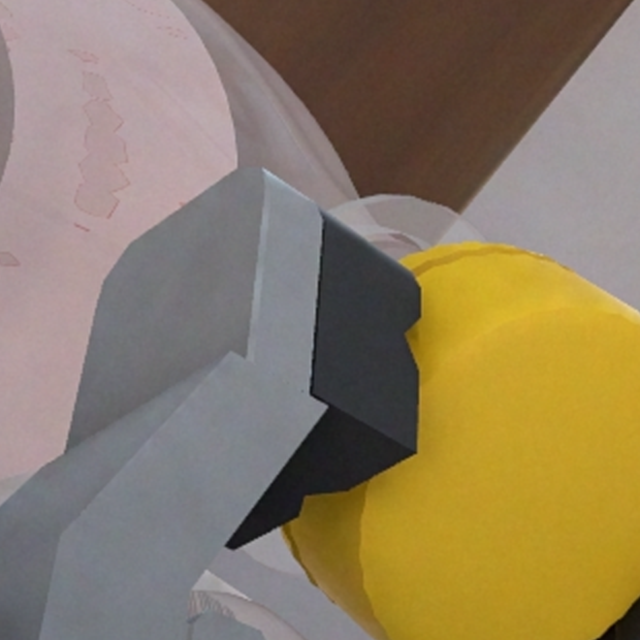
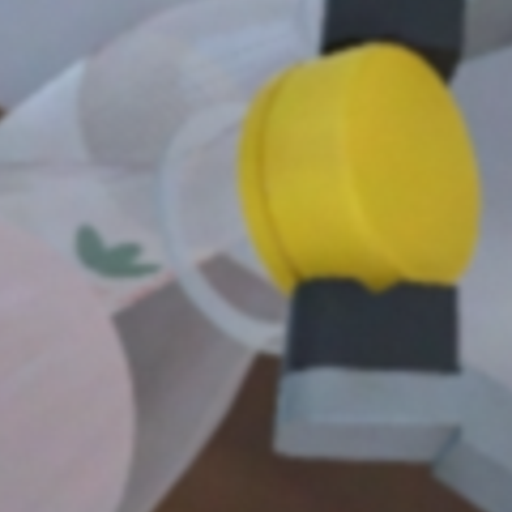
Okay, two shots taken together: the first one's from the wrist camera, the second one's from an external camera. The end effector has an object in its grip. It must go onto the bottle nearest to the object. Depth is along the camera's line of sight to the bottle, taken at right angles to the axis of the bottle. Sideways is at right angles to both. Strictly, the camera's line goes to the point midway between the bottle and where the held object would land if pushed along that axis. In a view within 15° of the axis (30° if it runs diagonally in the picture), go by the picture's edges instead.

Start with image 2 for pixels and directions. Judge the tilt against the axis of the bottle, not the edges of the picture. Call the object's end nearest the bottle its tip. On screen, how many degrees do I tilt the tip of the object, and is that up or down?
12°, down
